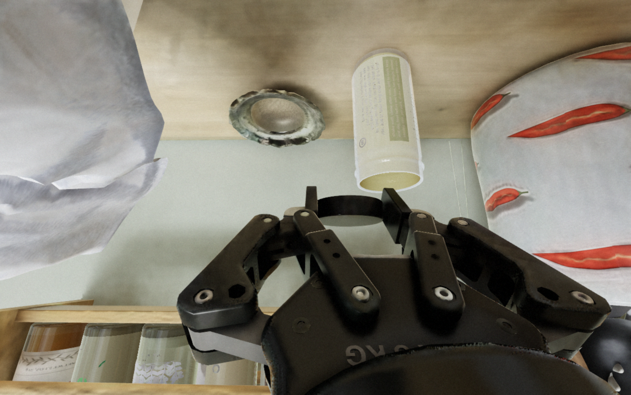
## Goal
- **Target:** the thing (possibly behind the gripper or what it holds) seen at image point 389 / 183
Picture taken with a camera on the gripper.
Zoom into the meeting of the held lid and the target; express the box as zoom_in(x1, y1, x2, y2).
zoom_in(220, 80, 460, 320)
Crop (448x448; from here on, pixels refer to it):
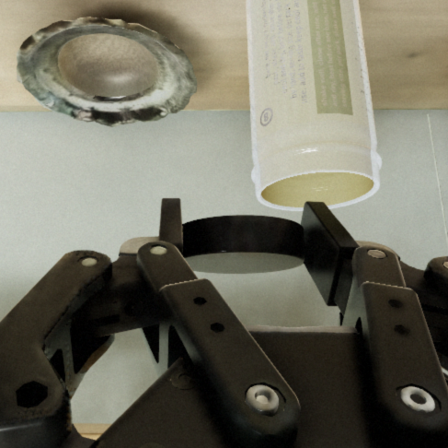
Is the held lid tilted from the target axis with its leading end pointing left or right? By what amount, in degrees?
0°
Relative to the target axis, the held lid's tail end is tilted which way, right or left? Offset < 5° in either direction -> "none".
none
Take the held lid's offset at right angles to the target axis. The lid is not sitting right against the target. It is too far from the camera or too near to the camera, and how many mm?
Too far from the camera, by 3.2 mm.
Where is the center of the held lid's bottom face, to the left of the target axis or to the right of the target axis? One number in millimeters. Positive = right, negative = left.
-30.5
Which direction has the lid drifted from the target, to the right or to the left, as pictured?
It has drifted to the left.
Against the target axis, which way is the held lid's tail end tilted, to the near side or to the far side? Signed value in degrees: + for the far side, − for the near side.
1
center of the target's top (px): (315, 193)
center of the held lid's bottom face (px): (237, 232)
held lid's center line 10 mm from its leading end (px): (238, 257)
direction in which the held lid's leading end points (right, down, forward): [0.01, -0.96, 0.27]
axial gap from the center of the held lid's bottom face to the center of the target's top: 13.0 mm
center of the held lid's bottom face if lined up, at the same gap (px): (318, 226)
